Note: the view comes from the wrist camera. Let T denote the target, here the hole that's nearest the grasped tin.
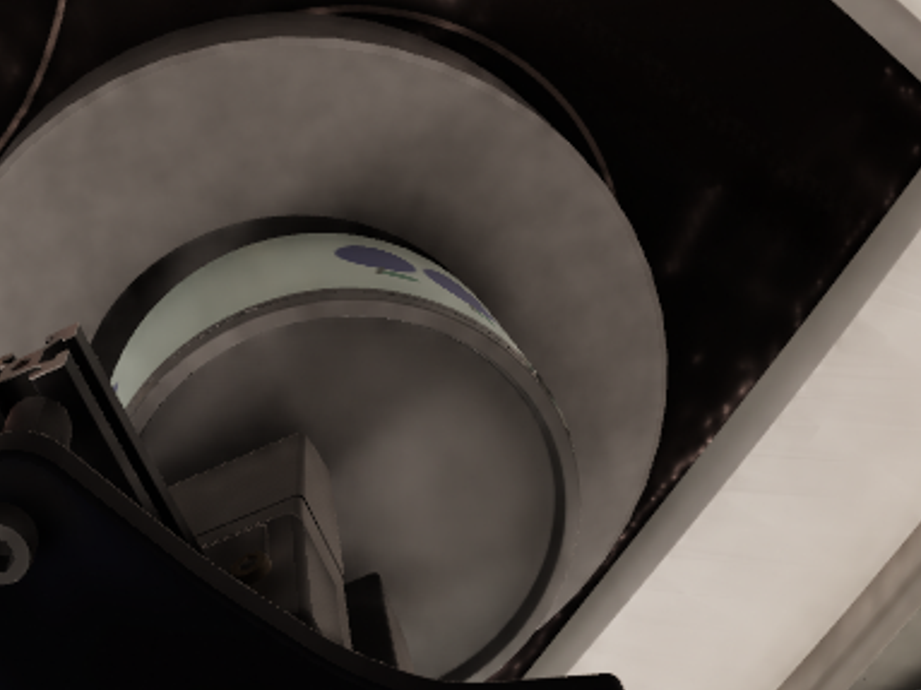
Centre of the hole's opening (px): [295, 426]
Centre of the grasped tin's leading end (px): [317, 442]
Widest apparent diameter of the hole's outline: 437 px
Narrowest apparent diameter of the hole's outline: 387 px
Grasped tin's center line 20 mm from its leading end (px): [334, 501]
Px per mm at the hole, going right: 6.6
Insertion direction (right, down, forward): [-0.12, -0.45, 0.89]
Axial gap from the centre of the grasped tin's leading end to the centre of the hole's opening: 4.9 mm
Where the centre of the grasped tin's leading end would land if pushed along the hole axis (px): [314, 427]

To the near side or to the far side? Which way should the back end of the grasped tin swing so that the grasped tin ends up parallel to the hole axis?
Far side

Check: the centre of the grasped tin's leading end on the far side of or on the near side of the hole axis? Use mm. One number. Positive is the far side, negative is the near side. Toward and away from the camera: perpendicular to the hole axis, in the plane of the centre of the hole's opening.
0.6

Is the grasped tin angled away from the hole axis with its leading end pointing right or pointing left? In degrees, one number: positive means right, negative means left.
-3

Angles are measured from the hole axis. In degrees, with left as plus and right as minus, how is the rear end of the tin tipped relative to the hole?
-3°
